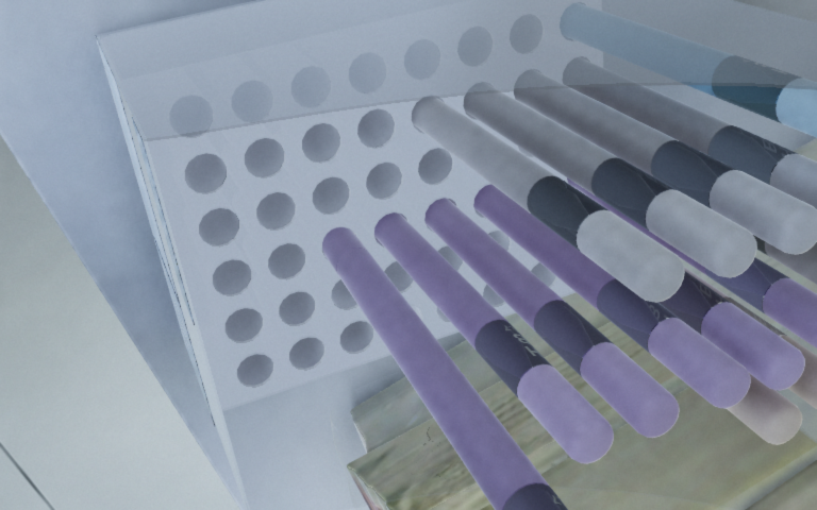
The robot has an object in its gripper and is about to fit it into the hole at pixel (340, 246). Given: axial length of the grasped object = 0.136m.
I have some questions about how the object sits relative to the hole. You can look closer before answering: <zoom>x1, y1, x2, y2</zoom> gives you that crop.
<zoom>260, 150, 430, 320</zoom>
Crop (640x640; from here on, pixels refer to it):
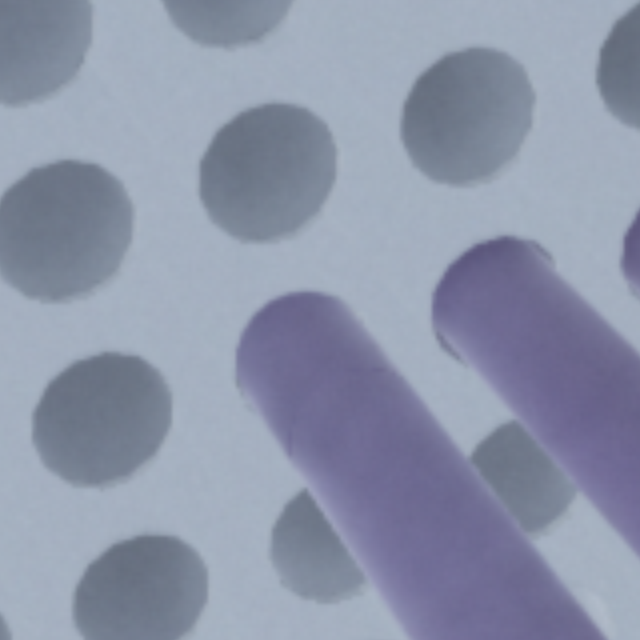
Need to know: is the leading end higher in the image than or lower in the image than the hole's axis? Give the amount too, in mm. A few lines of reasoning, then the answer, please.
Leading end at (295, 346), hole at (305, 362)
Gap along the axis ≈ 8.7 mm
Pushed straight in, it lands at (253, 293)
Its miss has a component of 76.9 px toward the top of the picture
Scale that way ≈ 13.98 px/mm
Offset = 76.9 / 13.98 = 5.5 mm
Final answer: higher, 5.5 mm
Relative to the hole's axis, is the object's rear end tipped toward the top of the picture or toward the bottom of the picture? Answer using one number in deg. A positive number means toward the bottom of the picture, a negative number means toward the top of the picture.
0
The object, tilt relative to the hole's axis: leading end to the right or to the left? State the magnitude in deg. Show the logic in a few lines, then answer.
Leading end at (295, 346)
30 mm back along its center line: (449, 561)
If it were straight, that would be at (462, 558)
The difference has a component of 13.5 px to the left
At about 17.25 px/mm, that's 13.5 / 17.25 = 0.8 mm
Its rear end leans asin(0.8 / 30) = 2° that way, so its leading end points to the right
Final answer: right, 2°
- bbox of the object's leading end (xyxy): [229, 283, 359, 408]
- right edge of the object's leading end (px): (360, 336)
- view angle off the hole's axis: 30°
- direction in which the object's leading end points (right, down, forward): [-0.35, -0.41, 0.84]
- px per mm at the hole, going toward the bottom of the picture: 13.8
